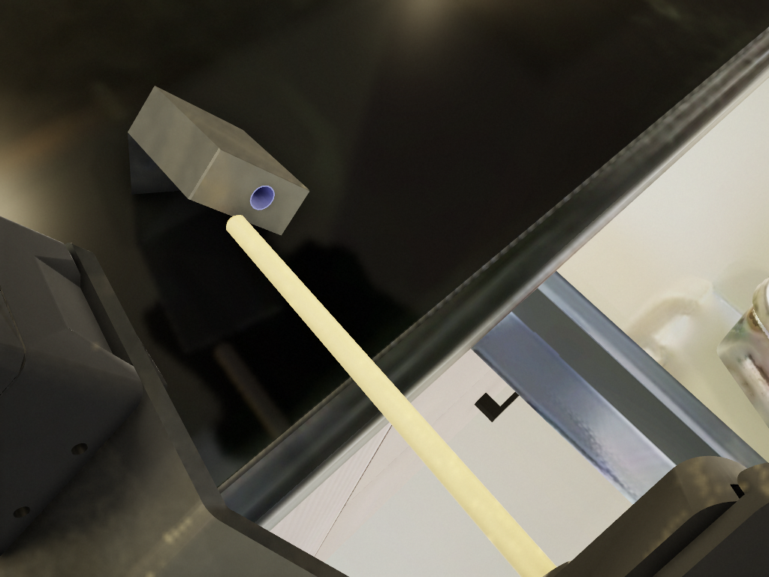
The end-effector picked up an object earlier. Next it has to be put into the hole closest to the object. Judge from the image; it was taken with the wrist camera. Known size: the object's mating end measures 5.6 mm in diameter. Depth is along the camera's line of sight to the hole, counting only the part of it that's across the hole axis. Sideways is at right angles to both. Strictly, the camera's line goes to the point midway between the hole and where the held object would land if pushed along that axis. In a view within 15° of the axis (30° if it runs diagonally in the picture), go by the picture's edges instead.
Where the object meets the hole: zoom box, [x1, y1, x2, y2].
[130, 140, 300, 310]
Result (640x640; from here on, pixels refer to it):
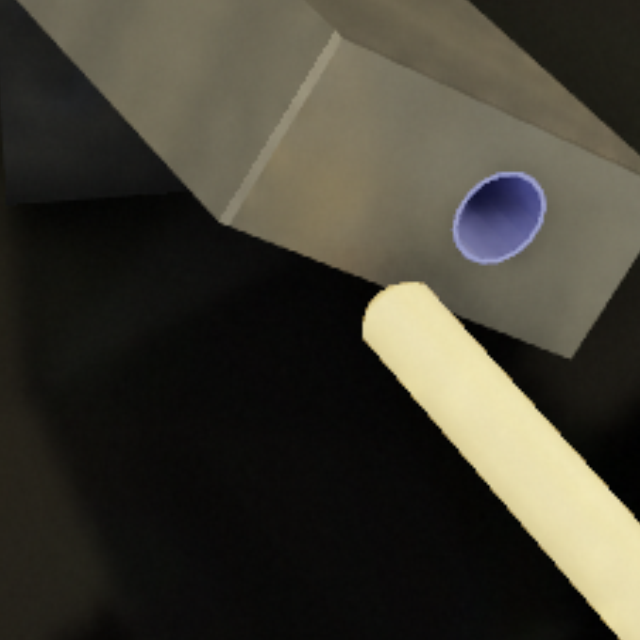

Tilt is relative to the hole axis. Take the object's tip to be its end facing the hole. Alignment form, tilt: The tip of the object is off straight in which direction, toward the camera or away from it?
The tip is off straight by 18° toward the camera.

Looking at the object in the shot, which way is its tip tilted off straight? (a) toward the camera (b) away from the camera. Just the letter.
a
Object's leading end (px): [387, 303]
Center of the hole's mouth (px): [499, 217]
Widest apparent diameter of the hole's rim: 93 px
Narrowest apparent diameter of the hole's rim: 70 px
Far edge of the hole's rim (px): [524, 243]
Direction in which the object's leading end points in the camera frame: [-0.64, -0.69, 0.34]
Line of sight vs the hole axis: 42°
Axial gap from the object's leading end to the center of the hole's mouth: 3 mm
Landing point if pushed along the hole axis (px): [367, 282]
